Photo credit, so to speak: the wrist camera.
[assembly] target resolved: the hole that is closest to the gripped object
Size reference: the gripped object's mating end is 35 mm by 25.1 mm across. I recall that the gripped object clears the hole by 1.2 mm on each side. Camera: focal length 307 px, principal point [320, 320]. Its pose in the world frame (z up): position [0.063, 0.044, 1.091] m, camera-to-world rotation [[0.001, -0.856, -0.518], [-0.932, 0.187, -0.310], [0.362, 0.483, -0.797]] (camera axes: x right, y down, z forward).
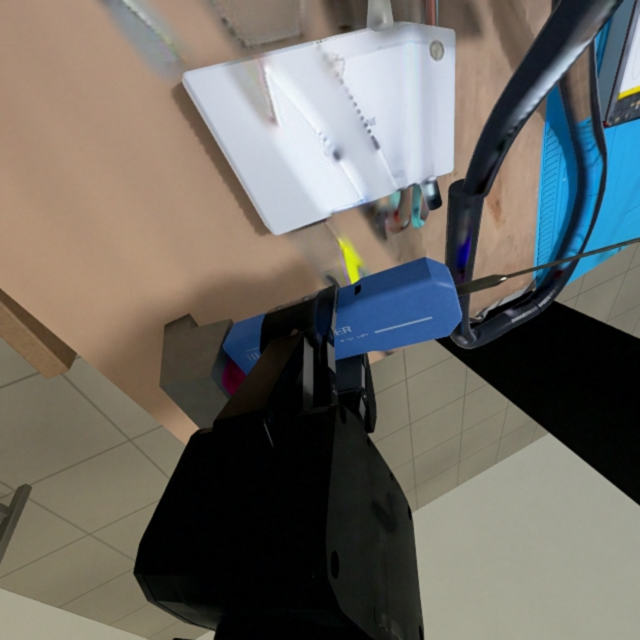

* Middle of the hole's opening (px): [241, 383]
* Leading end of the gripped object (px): [241, 352]
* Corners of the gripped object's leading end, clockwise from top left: [232, 323], [258, 356], [249, 380], [220, 347]
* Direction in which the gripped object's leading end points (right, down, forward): [-0.90, 0.26, 0.36]
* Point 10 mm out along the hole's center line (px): [255, 381]
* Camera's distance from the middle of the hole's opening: 21.9 cm
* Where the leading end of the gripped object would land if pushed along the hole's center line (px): [234, 353]
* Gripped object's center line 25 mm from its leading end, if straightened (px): [275, 344]
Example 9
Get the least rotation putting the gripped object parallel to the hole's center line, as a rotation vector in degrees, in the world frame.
[7, -1, -8]
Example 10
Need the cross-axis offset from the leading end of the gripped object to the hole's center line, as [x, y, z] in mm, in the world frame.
[-17.6, -0.5, 11.8]
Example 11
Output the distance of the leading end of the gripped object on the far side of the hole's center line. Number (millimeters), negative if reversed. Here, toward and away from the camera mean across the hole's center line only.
-2.0
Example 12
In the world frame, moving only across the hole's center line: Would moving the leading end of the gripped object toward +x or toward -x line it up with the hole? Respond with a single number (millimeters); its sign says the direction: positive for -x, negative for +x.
+17.6
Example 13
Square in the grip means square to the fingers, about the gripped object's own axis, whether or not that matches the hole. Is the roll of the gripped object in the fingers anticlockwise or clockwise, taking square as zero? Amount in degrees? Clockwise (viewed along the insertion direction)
0°
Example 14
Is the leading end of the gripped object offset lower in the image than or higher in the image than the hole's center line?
Higher
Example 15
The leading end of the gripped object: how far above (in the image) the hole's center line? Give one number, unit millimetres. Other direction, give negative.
+21.1
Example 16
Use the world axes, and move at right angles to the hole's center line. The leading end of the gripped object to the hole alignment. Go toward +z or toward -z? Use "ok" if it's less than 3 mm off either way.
+z
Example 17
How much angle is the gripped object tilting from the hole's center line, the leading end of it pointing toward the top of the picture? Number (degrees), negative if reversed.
-2
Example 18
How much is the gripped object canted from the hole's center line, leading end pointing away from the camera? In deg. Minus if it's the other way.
+10
